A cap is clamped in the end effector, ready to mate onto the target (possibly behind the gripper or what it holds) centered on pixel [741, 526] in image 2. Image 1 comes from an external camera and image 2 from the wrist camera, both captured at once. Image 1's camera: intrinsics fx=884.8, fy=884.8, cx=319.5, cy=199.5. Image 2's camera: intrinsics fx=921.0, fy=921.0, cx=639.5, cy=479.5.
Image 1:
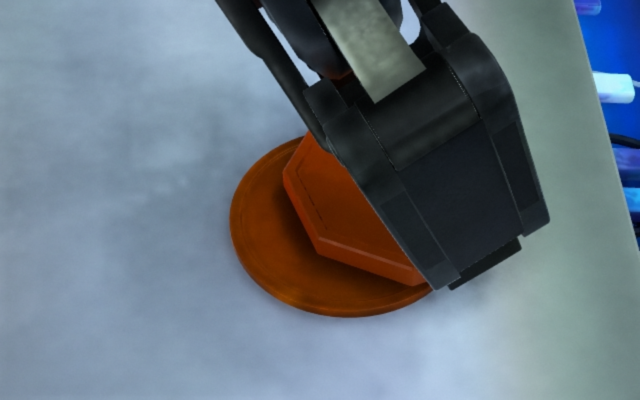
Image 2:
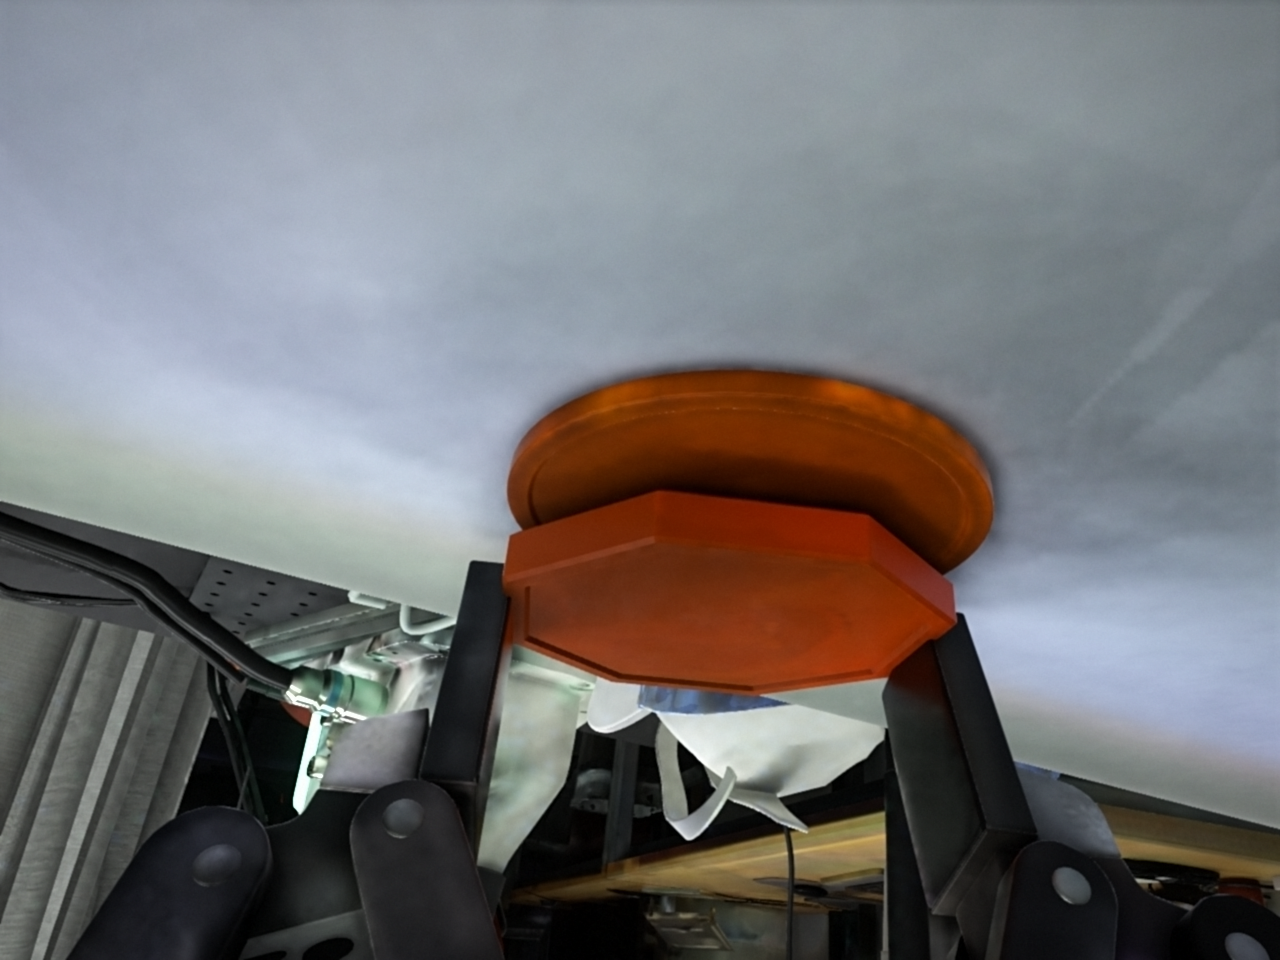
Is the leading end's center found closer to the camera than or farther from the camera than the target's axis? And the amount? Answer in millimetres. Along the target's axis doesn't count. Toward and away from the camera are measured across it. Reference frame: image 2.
Farther, 16.9 mm
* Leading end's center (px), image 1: [404, 188]
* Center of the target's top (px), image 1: [348, 212]
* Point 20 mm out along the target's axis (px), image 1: [349, 163]
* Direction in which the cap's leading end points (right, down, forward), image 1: [0.02, 0.66, 0.75]
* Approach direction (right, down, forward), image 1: [0.01, 0.65, 0.76]
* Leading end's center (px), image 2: [717, 589]
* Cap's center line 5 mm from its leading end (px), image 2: [716, 620]
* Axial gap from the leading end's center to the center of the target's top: 3.0 mm
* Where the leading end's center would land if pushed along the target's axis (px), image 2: [718, 572]
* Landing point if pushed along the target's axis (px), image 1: [403, 195]
